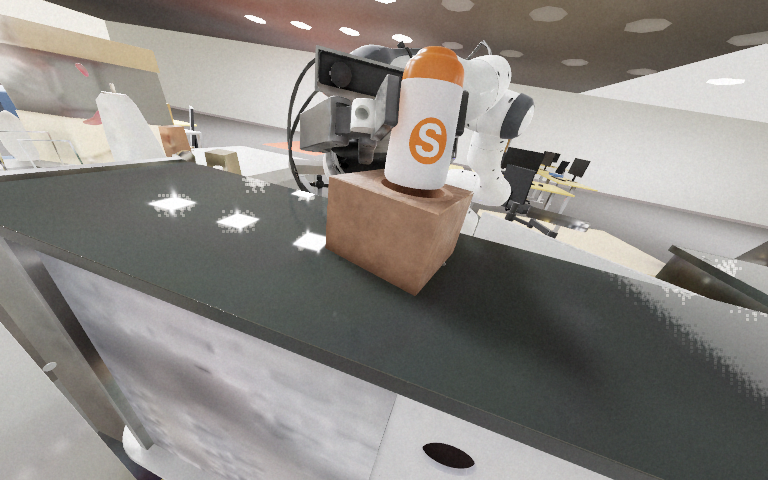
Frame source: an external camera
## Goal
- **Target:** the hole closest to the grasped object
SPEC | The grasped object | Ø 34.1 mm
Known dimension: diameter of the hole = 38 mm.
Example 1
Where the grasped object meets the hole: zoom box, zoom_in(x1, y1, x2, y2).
zoom_in(320, 0, 550, 230)
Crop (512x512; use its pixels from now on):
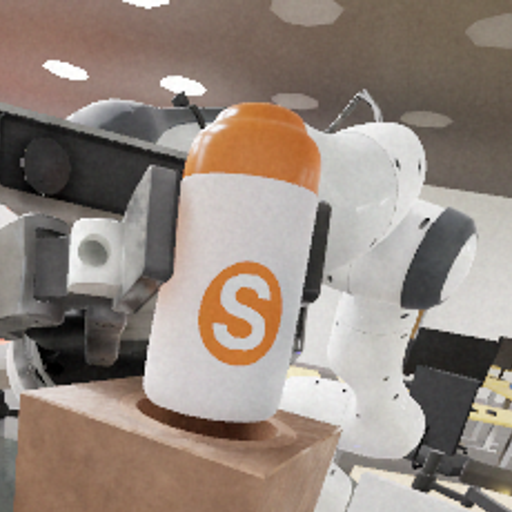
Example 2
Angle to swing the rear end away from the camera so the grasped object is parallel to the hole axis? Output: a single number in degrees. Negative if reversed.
-2
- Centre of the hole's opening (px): [207, 416]
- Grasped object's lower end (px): [208, 408]
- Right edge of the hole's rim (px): [278, 431]
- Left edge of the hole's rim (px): [136, 402]
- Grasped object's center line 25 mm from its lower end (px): [228, 300]
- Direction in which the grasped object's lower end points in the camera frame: [-0.13, 0.90, 0.42]
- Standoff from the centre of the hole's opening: 3.3 mm
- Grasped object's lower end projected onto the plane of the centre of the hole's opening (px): [205, 421]
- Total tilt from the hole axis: 3°
